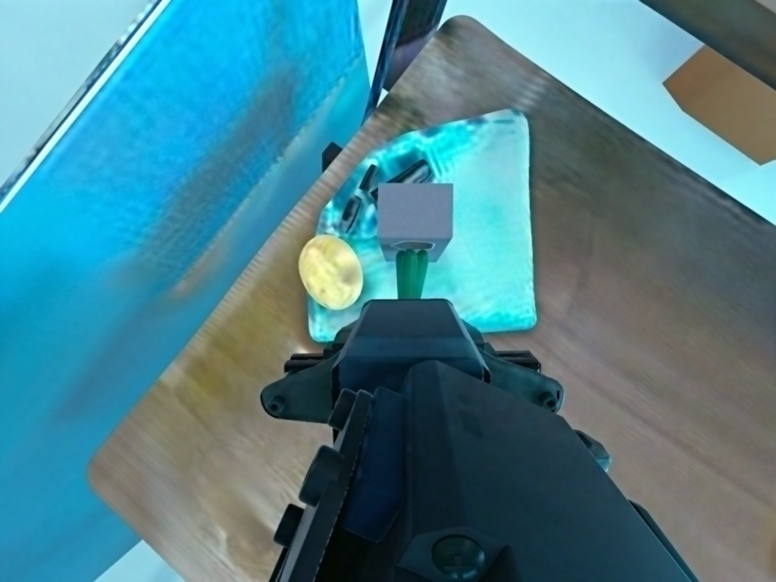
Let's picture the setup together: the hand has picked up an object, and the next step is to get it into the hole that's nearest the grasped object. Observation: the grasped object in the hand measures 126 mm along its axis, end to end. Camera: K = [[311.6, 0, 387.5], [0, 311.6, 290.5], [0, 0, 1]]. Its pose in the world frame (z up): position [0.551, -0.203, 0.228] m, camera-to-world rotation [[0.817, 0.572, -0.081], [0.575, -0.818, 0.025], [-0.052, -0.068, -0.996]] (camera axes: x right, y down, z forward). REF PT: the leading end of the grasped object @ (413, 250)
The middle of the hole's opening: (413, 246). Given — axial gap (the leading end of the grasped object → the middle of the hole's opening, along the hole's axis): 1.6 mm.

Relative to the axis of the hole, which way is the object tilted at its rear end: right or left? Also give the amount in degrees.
Left, 1°

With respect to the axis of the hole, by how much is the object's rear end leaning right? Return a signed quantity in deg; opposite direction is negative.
-1

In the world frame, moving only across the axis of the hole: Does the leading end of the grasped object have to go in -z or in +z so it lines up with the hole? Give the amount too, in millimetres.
Hard to tell from this view: probably between 0.0 mm and 10.0 mm +z. I'd look again from closer, or from another side.

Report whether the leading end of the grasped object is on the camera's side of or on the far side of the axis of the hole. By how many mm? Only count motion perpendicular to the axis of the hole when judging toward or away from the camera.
Can't tell exactly from this view: probably between 6.0 mm to the camera's side and 4.0 mm to the far side. I'd look again from closer, or from another side.

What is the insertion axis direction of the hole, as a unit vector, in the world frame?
[-0.55, 0.83, 0.00]

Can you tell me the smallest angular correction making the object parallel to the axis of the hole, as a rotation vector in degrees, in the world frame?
[0, 0, 1]

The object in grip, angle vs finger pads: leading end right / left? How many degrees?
Right, 3°

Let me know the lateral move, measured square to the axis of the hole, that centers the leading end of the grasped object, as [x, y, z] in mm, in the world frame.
[0.0, 0.0, 2.7]

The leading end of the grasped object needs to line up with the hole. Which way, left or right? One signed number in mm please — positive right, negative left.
0.1

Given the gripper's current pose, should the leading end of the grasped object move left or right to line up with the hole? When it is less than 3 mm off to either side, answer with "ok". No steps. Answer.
ok

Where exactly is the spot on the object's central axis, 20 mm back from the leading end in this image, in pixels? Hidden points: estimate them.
(411, 288)

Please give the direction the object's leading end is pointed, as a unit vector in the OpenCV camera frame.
[0.05, -1.00, 0.07]

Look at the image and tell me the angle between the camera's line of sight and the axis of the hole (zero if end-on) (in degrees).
78°

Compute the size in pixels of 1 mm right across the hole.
1.9

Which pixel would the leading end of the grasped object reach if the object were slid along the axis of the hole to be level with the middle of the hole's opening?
(413, 247)
